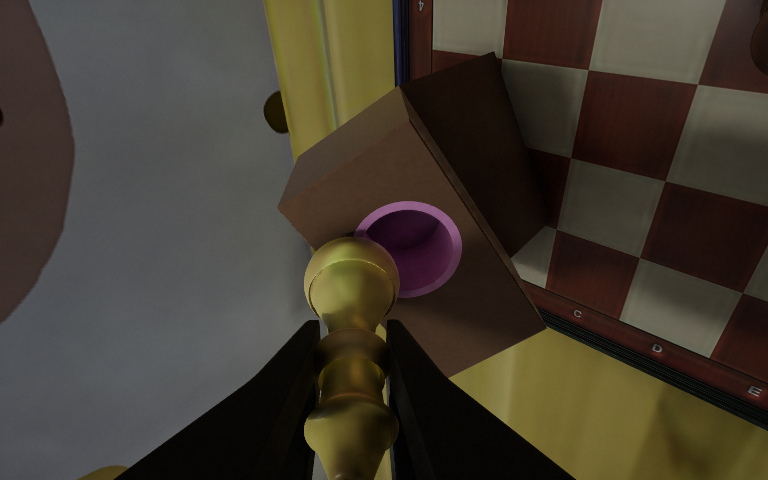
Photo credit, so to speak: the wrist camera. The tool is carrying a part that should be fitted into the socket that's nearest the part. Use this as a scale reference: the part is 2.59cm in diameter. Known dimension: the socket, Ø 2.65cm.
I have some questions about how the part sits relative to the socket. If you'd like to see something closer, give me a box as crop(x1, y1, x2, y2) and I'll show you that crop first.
crop(150, 70, 550, 470)
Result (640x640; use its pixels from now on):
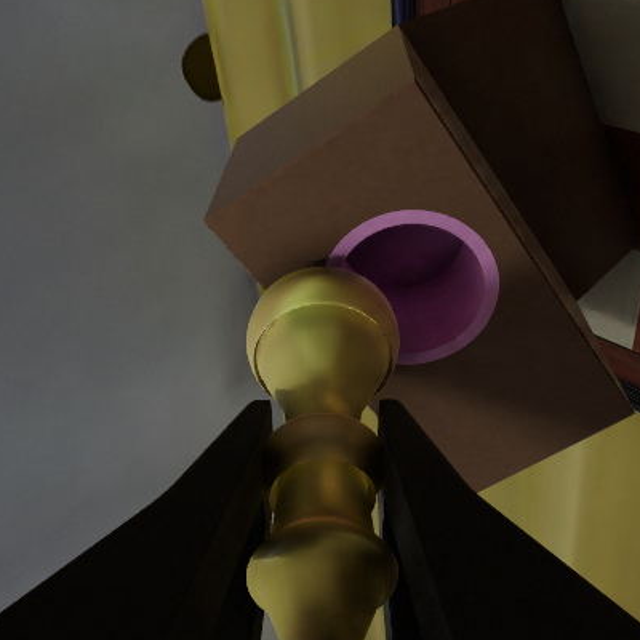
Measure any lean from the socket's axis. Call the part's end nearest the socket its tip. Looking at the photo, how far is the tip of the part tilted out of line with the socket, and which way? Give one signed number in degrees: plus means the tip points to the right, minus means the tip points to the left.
-2°
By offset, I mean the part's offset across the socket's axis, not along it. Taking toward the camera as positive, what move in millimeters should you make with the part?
4 mm
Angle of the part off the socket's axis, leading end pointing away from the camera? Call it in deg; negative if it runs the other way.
-1
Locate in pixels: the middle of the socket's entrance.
(410, 291)
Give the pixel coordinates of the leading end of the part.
(323, 325)
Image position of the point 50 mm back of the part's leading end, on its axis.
(322, 566)
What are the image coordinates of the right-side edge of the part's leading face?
(394, 321)
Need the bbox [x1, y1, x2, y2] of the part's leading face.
[251, 263, 394, 382]
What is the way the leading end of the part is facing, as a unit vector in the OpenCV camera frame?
[-0.06, -0.50, 0.86]
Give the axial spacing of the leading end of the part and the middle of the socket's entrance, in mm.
3 mm
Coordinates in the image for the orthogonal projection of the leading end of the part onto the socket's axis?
(411, 301)
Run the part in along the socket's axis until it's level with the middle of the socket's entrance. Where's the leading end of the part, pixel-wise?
(324, 315)
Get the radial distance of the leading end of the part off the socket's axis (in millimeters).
16 mm
